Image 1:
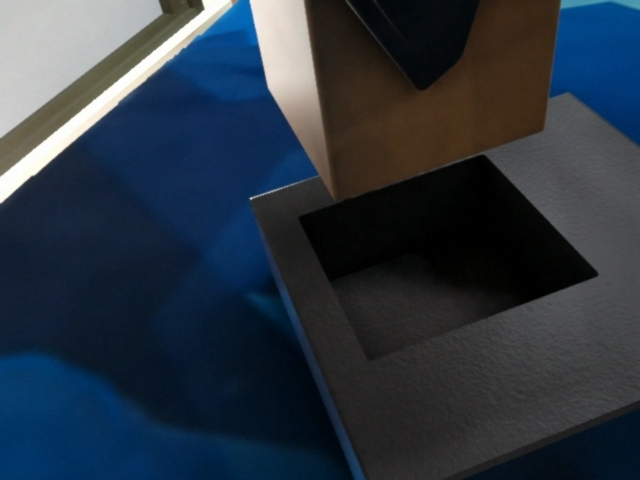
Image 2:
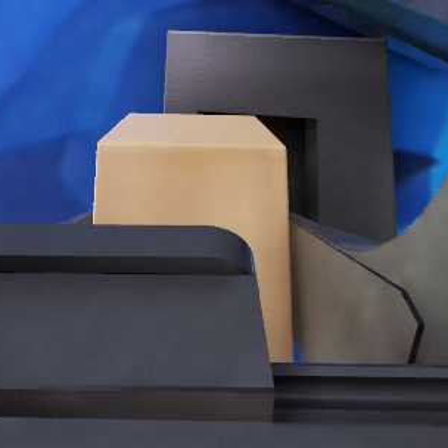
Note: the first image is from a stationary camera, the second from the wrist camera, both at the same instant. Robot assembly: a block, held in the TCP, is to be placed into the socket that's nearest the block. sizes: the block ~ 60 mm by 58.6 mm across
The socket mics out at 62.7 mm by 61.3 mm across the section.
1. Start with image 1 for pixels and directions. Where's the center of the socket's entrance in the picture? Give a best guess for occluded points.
(434,243)
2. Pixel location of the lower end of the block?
(396,108)
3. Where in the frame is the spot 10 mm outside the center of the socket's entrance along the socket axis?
(431,215)
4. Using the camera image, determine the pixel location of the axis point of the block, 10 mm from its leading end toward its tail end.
(394,78)
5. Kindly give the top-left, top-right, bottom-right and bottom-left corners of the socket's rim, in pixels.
(297,216), (483,153), (600,275), (368,361)
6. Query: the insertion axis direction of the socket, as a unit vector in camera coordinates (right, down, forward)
[0.17, 0.74, 0.65]
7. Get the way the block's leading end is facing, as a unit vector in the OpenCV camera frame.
[0.12, 0.69, 0.71]
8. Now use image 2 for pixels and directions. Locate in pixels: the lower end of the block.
(191,184)
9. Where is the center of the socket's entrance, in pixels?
(255,180)
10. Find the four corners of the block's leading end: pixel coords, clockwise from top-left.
(128,112), (255,115), (258,263), (122,258)
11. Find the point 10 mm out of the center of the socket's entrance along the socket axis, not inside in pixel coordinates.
(256,187)
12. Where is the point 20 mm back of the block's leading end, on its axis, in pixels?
(190,201)
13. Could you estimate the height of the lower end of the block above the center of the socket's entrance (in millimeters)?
26.4
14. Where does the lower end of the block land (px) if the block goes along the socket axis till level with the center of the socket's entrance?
(195,166)
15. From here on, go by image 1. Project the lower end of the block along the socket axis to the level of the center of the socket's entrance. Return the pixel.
(404,181)
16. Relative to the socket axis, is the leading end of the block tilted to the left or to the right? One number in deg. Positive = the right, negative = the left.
-3
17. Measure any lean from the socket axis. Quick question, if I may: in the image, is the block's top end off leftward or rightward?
It is off 3° rightward.
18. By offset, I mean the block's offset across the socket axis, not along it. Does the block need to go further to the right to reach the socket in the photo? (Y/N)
Y
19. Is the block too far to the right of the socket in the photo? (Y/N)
N
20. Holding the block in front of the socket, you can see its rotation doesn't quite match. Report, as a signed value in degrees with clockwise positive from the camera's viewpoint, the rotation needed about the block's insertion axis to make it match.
+2 degrees
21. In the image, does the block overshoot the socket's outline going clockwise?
No.
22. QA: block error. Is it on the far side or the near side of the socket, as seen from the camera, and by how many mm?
Far side, 29.5 mm
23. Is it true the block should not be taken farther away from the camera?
Yes
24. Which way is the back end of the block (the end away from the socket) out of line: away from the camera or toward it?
Toward it
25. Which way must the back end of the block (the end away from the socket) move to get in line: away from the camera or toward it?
Away from the camera
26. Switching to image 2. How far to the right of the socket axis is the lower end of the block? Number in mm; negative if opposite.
-30.0
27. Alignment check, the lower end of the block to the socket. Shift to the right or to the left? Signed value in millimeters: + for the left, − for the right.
-30.0
